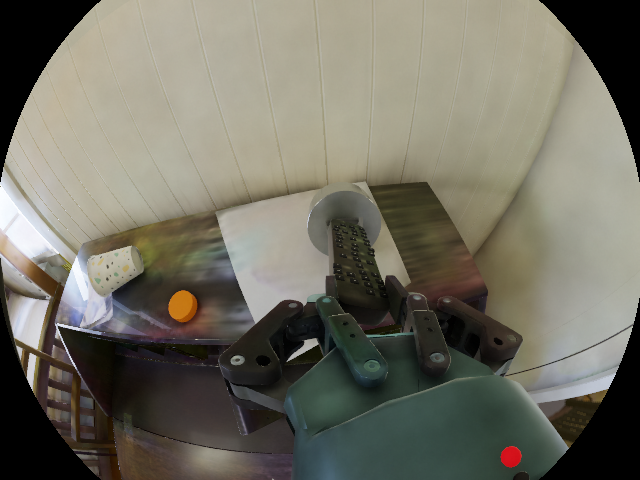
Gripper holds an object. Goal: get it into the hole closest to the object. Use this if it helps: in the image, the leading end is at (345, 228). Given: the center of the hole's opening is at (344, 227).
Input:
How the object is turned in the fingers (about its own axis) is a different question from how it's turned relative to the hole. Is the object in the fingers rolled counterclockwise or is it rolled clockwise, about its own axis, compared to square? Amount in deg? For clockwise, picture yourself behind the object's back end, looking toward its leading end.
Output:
14° clockwise
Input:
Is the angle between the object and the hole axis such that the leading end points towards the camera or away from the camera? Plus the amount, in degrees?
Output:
1° away
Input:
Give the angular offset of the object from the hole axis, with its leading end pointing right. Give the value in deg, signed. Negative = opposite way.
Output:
1
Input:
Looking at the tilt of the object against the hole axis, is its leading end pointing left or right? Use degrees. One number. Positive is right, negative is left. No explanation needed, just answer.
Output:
1
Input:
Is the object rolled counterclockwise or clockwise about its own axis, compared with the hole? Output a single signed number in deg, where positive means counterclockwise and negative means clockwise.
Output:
-19
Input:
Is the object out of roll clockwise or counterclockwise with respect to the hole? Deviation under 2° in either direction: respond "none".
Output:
clockwise
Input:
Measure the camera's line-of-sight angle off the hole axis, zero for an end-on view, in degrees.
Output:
26
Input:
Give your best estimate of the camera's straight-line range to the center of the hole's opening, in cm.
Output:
27.4 cm
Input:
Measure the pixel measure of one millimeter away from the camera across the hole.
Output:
0.7
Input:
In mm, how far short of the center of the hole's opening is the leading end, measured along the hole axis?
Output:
Can't tell exactly at this size: roughly 0 to 10 mm. A closer look would help.
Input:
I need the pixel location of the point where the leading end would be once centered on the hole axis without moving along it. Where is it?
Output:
(345, 228)
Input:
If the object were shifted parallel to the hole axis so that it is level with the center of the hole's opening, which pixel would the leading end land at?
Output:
(344, 227)
